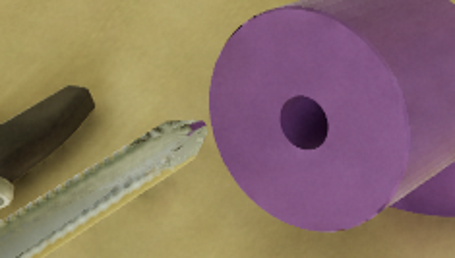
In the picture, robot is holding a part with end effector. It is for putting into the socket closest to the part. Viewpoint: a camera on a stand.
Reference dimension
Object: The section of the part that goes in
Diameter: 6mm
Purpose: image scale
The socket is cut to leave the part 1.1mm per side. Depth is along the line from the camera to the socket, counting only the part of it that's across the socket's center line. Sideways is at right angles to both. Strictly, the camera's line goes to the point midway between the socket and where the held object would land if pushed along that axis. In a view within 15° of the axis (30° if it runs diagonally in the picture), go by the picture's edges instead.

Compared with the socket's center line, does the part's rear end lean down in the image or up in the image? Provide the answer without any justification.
down
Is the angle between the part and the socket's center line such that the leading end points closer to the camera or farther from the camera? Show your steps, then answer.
If it were straight, the part would be seen about 41° from end-on
It's seen about 53° from end-on
Its rear end leans 53 - 41 = 12° farther from the camera, so its leading end points closer to the camera
So: closer
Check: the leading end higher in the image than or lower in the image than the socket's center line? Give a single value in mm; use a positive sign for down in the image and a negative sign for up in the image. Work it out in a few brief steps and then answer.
Leading end at [201, 126], socket at [303, 122]
Gap along the axis ≈ 19.5 mm
Pushed straight in, it lands at [284, 91]
Its miss has a component of 36.8 px up in the image
Scale that way ≈ 6.86 px/mm
Offset = 36.8 / 6.86 = 5.4 mm
So: -5.4
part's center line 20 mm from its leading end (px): [83, 200]
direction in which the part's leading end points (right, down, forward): [0.49, -0.43, 0.76]
